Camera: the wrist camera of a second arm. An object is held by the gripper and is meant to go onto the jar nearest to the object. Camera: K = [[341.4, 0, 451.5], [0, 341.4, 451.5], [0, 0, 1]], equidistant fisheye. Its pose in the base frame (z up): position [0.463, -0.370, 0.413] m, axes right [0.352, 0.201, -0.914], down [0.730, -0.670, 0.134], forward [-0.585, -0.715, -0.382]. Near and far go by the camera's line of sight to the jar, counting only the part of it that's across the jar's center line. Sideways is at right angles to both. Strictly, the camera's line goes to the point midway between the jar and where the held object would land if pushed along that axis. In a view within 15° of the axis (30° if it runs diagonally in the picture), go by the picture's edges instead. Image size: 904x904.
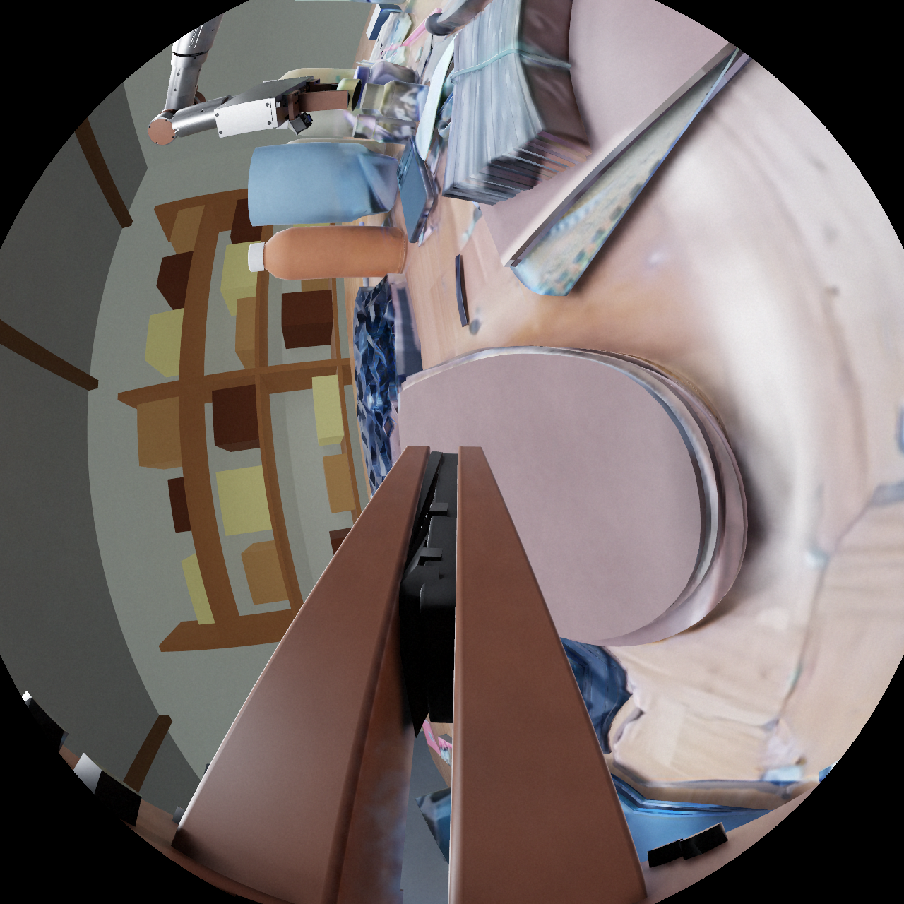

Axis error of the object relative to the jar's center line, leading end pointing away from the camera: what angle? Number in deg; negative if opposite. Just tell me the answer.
-15

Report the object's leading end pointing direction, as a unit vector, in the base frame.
[0.26, -0.08, -0.96]

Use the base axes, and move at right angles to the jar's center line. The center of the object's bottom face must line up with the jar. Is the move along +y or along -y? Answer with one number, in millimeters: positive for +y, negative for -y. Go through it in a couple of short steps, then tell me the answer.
Move down in the image ≈ 0.0 mm, along [-0.19, -0.98, 0.00]
Move farther from the camera ≈ -14.1 mm, along [-0.98, 0.19, 0.00]
y: 0.0 × -0.98 + -14.1 × 0.19 = -2.7 mm
Final answer: -2.7

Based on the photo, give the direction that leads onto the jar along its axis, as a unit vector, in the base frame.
[0.00, 0.00, -1.00]
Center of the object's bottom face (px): (356, 95)
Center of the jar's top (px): (363, 95)
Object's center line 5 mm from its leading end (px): (352, 94)
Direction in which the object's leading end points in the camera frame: [0.96, 0.11, 0.27]
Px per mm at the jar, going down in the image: 0.7
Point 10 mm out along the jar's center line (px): (355, 95)
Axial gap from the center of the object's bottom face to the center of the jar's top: 7.3 mm
